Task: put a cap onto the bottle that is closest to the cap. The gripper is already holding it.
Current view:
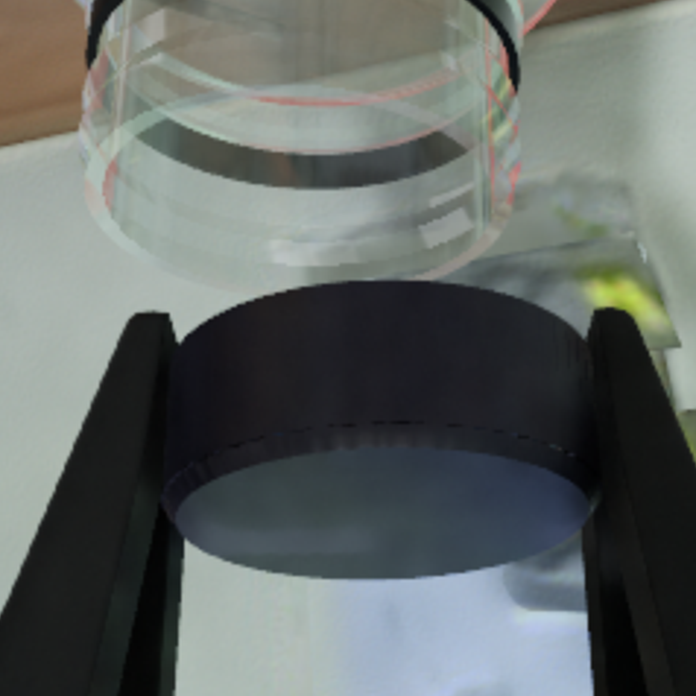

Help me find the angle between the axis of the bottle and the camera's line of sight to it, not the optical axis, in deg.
60 degrees
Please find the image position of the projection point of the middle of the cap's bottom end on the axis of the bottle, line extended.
(297, 306)
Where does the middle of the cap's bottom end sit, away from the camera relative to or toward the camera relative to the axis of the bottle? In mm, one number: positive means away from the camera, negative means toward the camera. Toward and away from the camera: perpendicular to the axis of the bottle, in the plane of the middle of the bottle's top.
14.3
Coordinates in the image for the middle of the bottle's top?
(301, 206)
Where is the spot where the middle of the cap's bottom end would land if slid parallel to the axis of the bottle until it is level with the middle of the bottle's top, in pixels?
(384, 283)
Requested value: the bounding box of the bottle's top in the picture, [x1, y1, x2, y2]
[82, 85, 513, 300]
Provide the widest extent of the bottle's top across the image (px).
431 px
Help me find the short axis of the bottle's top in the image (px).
213 px
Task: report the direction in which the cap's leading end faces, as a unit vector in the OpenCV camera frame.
[-0.05, -0.88, 0.48]
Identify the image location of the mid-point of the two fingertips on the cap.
(384, 334)
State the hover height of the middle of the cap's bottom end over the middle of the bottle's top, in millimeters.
9.6 mm
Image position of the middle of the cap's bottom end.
(383, 375)
